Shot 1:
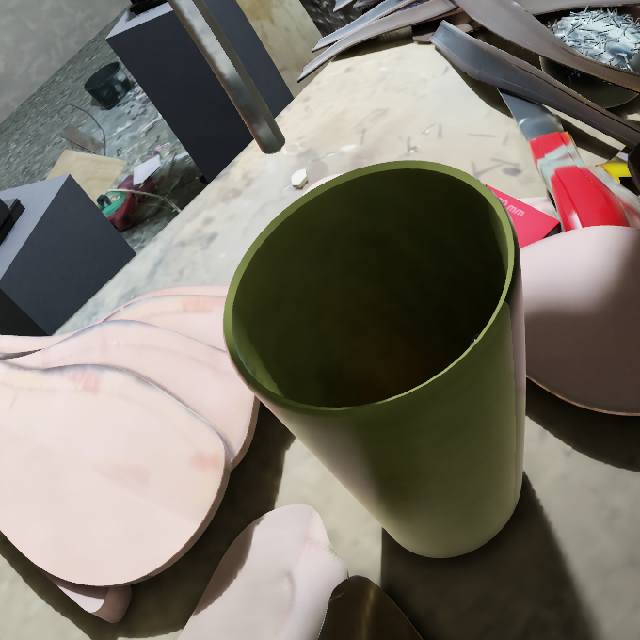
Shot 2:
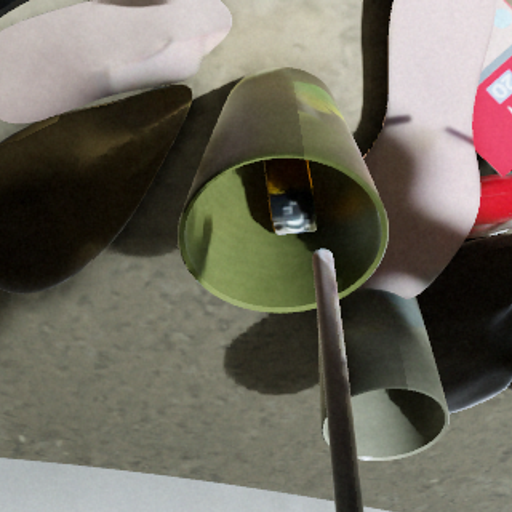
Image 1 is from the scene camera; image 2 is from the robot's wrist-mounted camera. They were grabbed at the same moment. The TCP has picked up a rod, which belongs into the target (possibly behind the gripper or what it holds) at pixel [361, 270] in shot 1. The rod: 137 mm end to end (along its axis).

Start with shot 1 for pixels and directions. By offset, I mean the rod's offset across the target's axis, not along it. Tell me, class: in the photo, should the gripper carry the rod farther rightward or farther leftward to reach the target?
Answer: It should carry it farther rightward.
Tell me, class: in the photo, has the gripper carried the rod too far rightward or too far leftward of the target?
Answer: It has carried it too far leftward.
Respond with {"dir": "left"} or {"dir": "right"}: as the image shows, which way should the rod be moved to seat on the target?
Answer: {"dir": "right"}
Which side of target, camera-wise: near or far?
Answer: Far.
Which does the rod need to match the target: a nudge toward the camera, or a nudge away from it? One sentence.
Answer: It needs a nudge toward the camera.
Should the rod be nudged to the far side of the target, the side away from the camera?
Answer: No
